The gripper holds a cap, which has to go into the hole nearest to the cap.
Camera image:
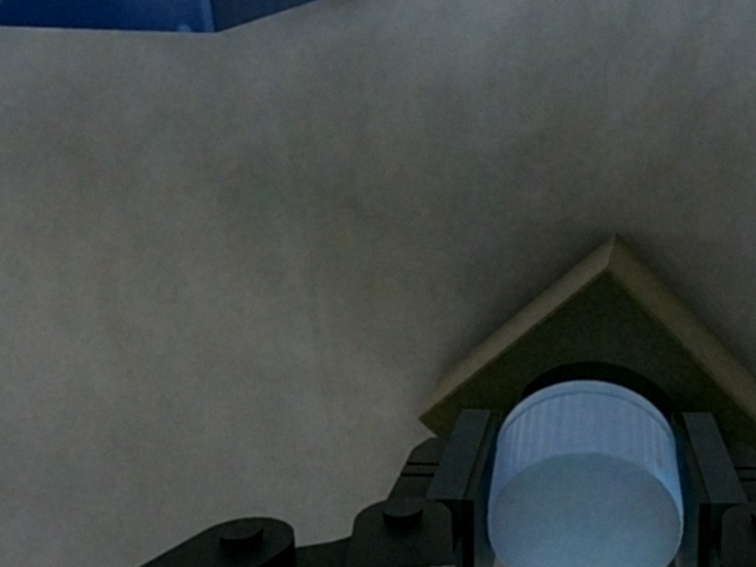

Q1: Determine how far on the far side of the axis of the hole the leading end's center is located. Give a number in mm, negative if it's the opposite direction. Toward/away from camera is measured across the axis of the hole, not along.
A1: -5

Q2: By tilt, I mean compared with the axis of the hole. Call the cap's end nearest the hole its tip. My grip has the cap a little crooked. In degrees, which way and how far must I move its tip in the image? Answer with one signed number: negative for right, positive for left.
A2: -8.1°

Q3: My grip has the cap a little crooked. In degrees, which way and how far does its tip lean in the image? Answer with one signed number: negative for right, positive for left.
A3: 8.1°

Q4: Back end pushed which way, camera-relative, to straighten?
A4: Away from the camera.

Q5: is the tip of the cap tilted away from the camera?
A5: yes

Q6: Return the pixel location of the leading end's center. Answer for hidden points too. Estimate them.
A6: (585, 455)

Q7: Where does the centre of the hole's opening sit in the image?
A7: (597, 437)

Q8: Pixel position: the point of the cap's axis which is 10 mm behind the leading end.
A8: (585, 495)

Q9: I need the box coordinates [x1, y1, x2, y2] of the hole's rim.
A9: [511, 361, 686, 506]

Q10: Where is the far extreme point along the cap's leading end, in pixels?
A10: (570, 524)

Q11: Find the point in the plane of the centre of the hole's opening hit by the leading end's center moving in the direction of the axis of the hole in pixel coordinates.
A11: (596, 413)
